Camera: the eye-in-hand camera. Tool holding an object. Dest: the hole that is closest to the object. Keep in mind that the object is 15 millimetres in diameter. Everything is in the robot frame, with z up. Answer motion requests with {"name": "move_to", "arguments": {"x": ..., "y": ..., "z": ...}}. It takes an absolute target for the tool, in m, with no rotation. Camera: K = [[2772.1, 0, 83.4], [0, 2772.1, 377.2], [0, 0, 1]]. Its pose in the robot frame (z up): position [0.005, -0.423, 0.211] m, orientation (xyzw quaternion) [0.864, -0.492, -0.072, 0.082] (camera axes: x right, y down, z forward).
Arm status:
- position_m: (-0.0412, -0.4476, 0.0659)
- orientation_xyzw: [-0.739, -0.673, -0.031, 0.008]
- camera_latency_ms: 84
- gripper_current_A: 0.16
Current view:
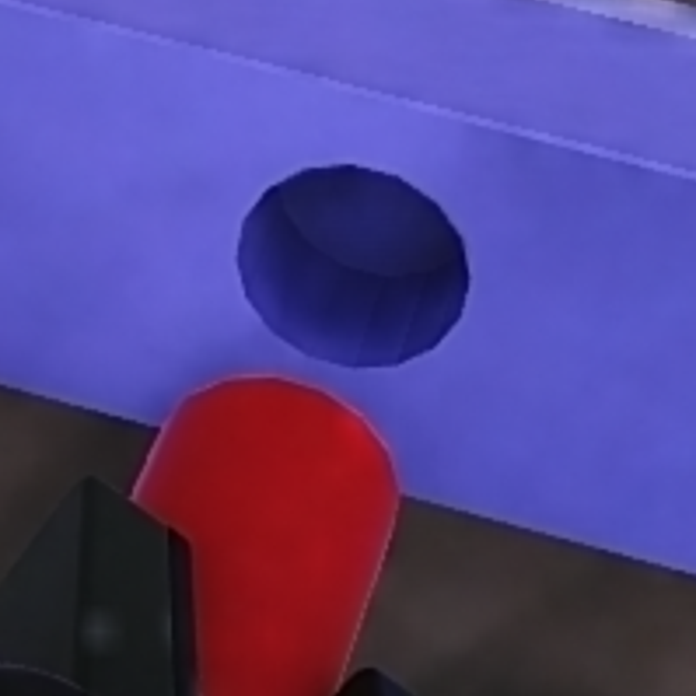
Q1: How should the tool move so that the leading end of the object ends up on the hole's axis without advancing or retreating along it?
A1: {"name": "move_to", "arguments": {"x": -0.0449, "y": -0.4484, "z": 0.0643}}
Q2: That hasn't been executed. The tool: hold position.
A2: {"name": "move_to", "arguments": {"x": -0.0412, "y": -0.4476, "z": 0.0659}}
